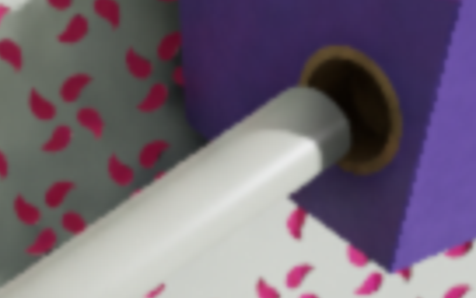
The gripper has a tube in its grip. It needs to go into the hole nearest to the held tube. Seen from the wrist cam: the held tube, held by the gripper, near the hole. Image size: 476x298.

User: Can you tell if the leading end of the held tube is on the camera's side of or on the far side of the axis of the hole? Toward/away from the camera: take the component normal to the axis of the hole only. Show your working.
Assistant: Leading end at (311, 124), hole at (345, 111)
Gap along the axis ≈ 5.0 mm
Pushed straight in, it lands at (334, 115)
Its miss has a component of 10.7 px away from the camera
Scale that way ≈ 3.5 px/mm
Offset = 10.7 / 3.5 = 3.1 mm
Answer: far side
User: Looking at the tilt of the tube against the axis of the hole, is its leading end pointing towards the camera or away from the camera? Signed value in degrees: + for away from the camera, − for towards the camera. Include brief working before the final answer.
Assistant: If it were straight, the tube would be seen about 58° from end-on
It's seen about 54° from end-on
Its rear end leans 58 - 54 = 4° towards the camera, so its leading end points away from the camera
Answer: 4
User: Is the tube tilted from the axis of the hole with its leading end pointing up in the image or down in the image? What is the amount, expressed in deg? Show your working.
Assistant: Leading end at (311, 124)
50 mm back along its center line: (112, 264)
If it were straight, that would be at (84, 222)
The difference has a component of 48.6 px down in the image
At about 4.93 px/mm, that's 48.6 / 4.93 = 9.9 mm
Its rear end leans asin(9.9 / 50) = 11° that way, so its leading end points up in the image
Answer: 11° up
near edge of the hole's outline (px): (384, 94)
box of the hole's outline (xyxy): [305, 57, 390, 163]
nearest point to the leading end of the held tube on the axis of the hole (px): (321, 121)
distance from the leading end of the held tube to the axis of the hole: 3.1 mm
